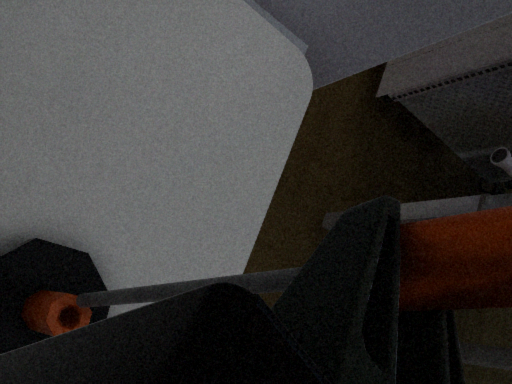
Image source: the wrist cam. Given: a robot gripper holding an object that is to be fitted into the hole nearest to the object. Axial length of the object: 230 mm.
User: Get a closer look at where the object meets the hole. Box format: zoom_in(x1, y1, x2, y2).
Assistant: zoom_in(20, 250, 120, 350)
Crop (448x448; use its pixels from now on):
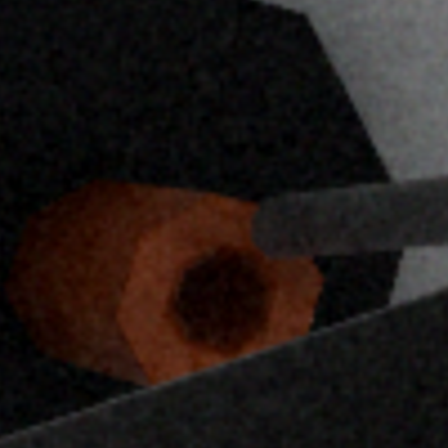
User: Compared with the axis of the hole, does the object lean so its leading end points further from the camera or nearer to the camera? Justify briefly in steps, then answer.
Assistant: If it were straight, the object would be seen about 20° from end-on
It's seen about 24° from end-on
Its back end leans 24 - 20 = 4° further from the camera, so its leading end points nearer to the camera
So: nearer
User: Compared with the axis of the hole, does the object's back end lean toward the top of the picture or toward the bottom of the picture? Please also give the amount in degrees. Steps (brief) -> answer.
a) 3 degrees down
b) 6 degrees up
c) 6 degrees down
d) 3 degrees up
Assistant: Leading end at (272, 228)
20 mm back along its center line: (364, 218)
If it were straight, that would be at (346, 238)
The difference has a component of 22.8 px toward the top of the picture
At about 11.01 px/mm, that's 22.8 / 11.01 = 2.1 mm
Its back end leans asin(2.1 / 20) = 6° that way, so its leading end points toward the bottom of the picture
So: b
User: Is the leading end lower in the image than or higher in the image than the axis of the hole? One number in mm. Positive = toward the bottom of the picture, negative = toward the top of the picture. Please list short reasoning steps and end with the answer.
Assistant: Leading end at (272, 228), hole at (221, 298)
Gap along the axis ≈ 11.8 mm
Pushed straight in, it lands at (232, 222)
Its miss has a component of 76.8 px toward the top of the picture
Scale that way ≈ 10.07 px/mm
Offset = 76.8 / 10.07 = 7.6 mm
So: -7.6
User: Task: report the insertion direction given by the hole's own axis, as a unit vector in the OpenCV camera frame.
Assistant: [-0.59, 0.10, 0.80]
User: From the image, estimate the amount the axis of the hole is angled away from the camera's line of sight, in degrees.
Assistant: 19 degrees
